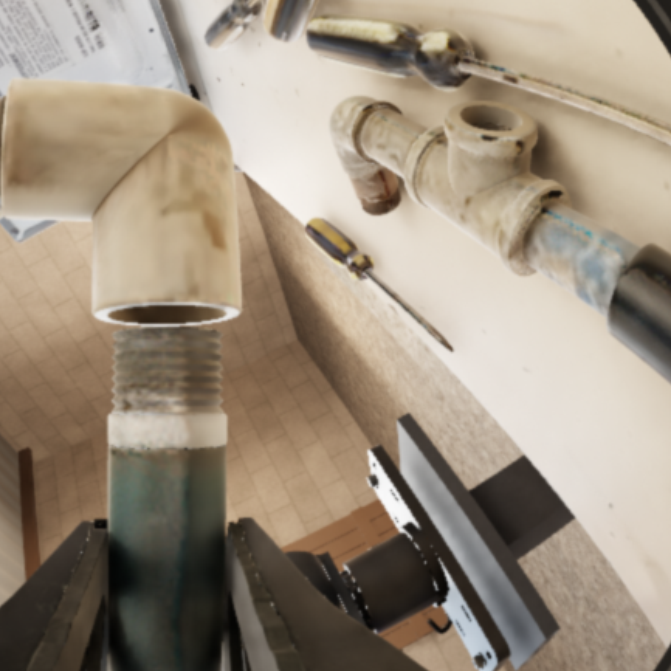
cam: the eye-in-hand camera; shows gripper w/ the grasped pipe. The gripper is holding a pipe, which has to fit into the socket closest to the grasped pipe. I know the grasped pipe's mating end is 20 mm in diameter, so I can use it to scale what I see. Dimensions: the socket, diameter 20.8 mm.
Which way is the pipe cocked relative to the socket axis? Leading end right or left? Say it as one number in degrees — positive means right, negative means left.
0.8
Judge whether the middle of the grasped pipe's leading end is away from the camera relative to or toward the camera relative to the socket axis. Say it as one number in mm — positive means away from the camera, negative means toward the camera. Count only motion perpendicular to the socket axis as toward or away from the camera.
0
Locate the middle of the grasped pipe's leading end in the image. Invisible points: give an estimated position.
(167, 333)
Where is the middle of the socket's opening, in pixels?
(166, 315)
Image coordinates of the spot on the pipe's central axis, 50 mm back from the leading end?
(166, 603)
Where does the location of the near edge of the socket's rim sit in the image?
(166, 305)
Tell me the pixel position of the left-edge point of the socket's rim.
(108, 316)
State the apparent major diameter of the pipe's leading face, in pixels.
110 px
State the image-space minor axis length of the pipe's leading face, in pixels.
15 px
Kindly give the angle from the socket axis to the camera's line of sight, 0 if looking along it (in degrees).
80.7°
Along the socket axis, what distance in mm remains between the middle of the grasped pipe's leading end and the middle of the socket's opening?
3 mm
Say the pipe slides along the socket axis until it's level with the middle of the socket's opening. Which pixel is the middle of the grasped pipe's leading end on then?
(167, 315)
